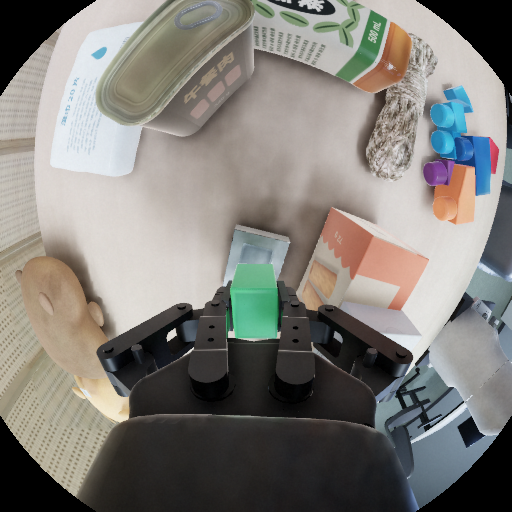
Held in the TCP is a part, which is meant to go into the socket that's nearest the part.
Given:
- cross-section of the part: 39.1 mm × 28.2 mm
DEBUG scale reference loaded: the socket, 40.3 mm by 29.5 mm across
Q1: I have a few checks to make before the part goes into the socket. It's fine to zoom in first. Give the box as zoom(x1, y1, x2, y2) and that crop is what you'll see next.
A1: zoom(180, 230, 320, 370)
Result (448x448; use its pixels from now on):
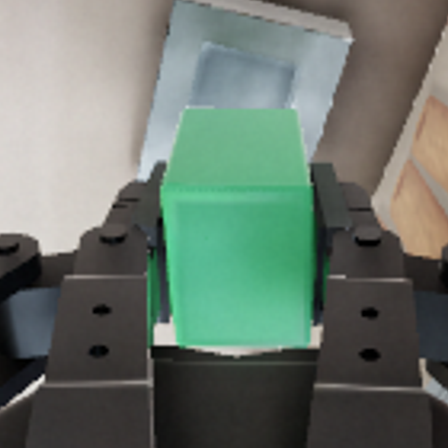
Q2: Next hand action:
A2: Swing the part's tail end 6 deg to the far side, pivoting on its leading end. Roll it 15 deg clockwise, as seen from its tail end. Move the part 2.1 mm left. Then slide it straight in.
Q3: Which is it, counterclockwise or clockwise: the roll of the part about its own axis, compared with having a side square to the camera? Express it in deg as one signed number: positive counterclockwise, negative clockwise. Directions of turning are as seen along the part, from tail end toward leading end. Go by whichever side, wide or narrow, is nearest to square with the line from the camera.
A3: 3
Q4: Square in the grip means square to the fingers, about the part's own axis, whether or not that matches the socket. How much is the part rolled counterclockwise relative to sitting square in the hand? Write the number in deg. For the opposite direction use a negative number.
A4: 2
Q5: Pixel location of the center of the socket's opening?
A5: [237, 116]
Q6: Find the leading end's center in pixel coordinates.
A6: [243, 180]
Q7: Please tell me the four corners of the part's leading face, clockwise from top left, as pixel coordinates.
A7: [181, 106], [302, 104], [300, 245], [190, 247]
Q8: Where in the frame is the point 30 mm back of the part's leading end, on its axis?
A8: [241, 248]
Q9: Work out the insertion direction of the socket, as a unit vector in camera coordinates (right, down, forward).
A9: [0.01, -0.42, 0.91]
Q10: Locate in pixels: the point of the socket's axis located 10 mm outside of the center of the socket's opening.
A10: [236, 133]
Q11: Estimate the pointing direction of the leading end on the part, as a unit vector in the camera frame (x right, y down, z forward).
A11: [0.01, -0.33, 0.94]
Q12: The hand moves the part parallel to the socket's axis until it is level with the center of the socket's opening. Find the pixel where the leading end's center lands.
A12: [245, 116]
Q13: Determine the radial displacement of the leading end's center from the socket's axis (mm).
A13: 2.1 mm
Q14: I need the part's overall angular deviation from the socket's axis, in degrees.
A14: 6 deg
